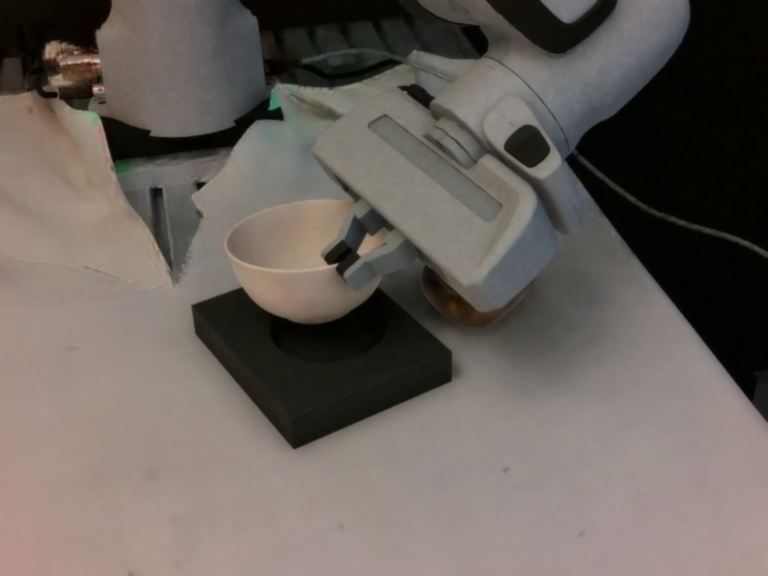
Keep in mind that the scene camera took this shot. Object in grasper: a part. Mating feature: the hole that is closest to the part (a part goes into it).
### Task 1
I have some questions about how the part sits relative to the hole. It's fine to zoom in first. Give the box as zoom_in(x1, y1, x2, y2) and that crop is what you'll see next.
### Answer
zoom_in(180, 170, 400, 390)
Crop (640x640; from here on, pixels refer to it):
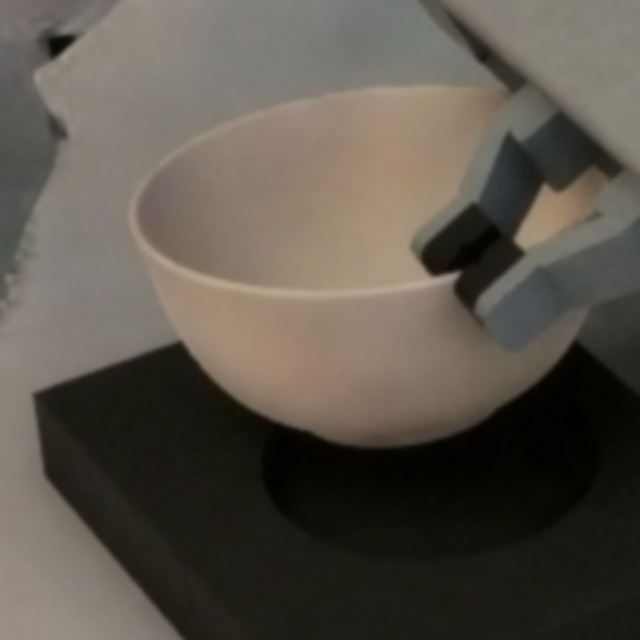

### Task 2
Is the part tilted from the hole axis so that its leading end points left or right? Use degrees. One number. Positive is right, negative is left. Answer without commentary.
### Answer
3

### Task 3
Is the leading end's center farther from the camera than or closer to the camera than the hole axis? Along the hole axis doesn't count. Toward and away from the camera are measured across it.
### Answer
farther

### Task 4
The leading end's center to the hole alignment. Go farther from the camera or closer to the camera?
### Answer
closer

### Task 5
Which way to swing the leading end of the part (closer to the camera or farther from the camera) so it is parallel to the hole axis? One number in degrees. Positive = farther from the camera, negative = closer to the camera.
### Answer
7

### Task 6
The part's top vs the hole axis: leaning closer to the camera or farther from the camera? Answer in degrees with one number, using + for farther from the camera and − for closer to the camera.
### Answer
7

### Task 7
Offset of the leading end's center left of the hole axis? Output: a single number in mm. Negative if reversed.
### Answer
7

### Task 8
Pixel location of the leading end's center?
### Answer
[400, 395]

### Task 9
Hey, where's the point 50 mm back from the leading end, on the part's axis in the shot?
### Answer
[377, 213]

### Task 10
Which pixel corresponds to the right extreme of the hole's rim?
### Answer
[600, 443]

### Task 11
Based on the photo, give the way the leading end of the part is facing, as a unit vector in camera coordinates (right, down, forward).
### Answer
[0.08, 0.88, 0.46]

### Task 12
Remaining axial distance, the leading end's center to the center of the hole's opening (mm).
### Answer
11 mm

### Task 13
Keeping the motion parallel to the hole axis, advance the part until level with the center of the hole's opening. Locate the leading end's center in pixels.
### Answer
[403, 429]
